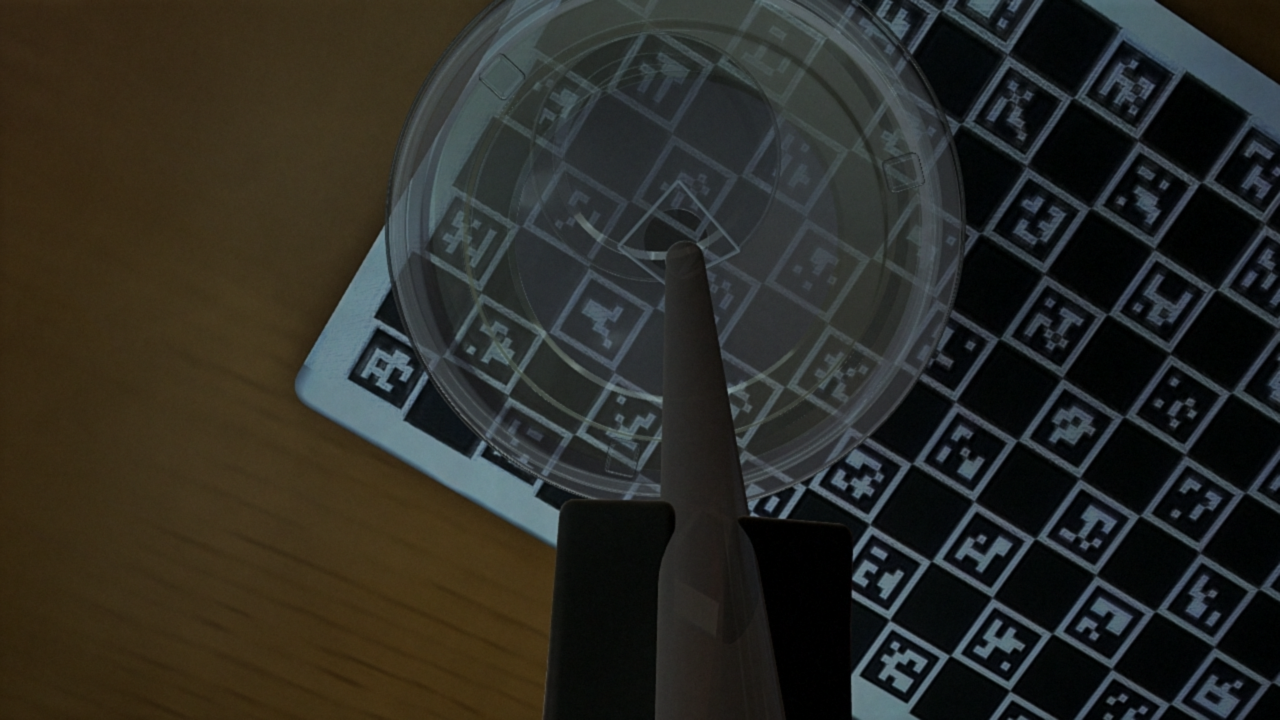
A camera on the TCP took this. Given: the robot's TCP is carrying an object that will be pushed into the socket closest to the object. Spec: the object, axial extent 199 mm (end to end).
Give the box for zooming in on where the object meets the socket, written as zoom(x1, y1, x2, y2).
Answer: zoom(550, 110, 790, 350)
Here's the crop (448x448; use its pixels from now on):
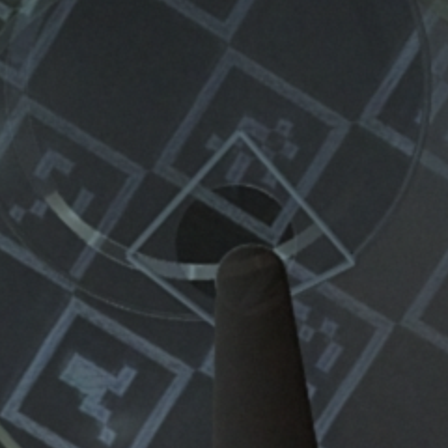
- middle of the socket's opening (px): [247, 234]
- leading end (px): [251, 280]
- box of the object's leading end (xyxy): [215, 243, 288, 316]
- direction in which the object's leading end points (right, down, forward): [0.02, -0.19, 0.98]

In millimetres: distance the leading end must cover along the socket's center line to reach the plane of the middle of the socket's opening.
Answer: Can't tell exactly from nearly end-on: probably 28 to 55 mm. A look from the side would settle it.
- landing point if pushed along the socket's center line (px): [244, 213]

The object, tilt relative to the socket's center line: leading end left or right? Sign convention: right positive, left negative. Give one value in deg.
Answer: 1

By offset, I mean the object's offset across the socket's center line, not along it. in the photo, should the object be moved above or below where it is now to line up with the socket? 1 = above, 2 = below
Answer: 2

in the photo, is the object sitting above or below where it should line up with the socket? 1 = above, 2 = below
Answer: 1

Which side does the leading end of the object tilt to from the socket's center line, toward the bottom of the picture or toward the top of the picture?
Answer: down

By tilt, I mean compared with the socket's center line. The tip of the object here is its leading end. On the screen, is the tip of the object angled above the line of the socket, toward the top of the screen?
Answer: No

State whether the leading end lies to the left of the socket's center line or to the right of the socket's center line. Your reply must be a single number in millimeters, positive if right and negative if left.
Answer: 0
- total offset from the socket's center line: 2 mm
